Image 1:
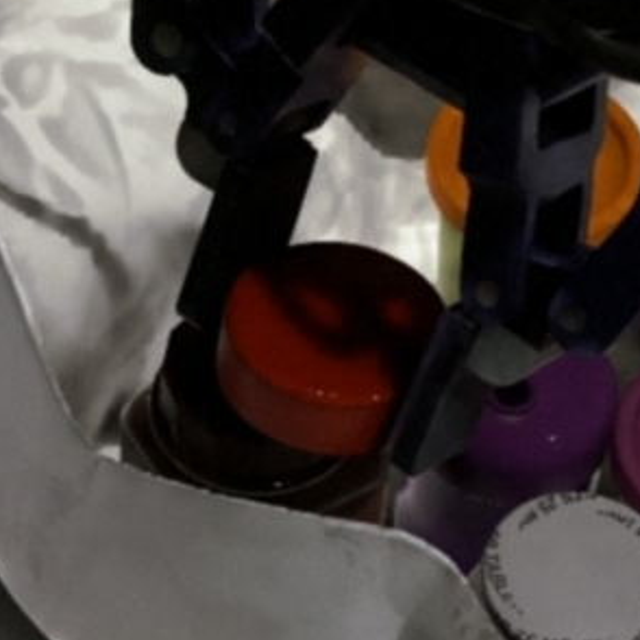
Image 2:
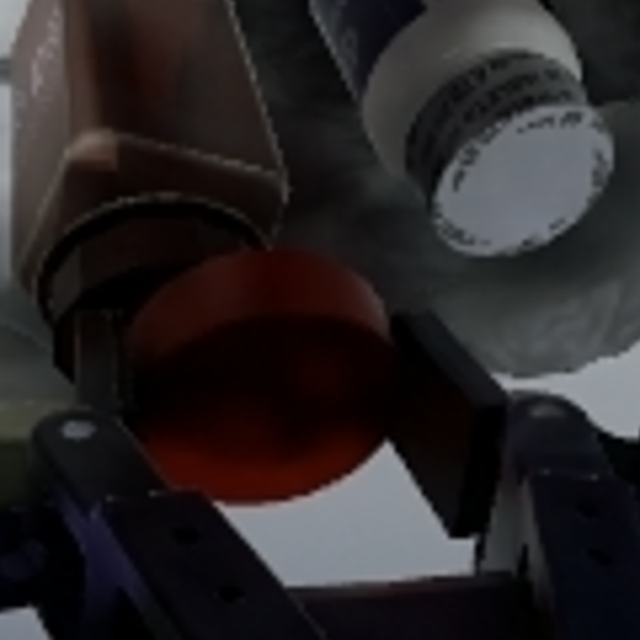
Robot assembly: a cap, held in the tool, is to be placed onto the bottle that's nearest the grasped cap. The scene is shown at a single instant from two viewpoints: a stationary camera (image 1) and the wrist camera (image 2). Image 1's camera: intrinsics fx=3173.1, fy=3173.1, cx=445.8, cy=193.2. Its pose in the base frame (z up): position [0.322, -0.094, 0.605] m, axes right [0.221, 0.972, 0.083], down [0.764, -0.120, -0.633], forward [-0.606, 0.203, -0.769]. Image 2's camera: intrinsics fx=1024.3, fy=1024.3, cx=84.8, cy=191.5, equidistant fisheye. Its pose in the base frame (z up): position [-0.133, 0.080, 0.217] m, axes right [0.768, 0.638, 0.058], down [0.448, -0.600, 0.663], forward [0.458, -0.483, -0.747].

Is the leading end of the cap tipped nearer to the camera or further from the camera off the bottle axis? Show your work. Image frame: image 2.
If it were straight, the cap would be seen about 52° from end-on
It's seen about 43° from end-on
Its rear end leans 52 - 43 = 9° nearer to the camera, so its leading end points further from the camera
=> Further

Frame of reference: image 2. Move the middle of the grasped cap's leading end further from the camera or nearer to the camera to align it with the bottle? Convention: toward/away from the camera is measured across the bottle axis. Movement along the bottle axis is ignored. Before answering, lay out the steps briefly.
Image 2: leading end at (256, 355), bottle at (163, 342)
Image 1: leading end at (330, 370), bottle at (259, 365)
Let g be the gap along the axis, d the offset away from image 2's camera, and s the offset to the right in image 2
s ≈ 14.7 mm
In image 2 it looks 4.3 mm out along the axis: 0.77 g + 0.63 d - 0.04 s = 4.3
In image 1 it looks -0.1 mm out along the axis: 0.59 g - 0.73 d - 0.34 s = -0.1
Solving: g = 7.1 mm, d = -1.0 mm
=> Further

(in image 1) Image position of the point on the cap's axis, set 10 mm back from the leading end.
(336, 333)

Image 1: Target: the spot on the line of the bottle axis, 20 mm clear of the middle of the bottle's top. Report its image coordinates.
(262, 303)

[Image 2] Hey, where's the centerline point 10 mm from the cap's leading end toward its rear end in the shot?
(265, 398)

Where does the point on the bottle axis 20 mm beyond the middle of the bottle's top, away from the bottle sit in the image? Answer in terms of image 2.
(176, 440)

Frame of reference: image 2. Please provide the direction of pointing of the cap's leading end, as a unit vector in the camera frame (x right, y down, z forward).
[-0.01, -0.54, 0.84]

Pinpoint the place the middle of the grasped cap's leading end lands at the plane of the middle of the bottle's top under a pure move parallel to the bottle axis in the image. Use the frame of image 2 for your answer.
(248, 323)

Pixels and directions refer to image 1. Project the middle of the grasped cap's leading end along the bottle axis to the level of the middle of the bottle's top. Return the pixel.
(328, 392)

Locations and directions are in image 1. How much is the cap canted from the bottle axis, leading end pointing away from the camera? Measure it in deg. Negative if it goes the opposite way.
-9

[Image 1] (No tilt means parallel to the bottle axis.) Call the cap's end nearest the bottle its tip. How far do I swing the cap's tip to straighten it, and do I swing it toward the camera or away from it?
9°, away from the camera

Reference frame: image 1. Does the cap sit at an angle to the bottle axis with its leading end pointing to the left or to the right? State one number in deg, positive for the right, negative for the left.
-3

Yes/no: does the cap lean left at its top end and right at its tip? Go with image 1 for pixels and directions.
no
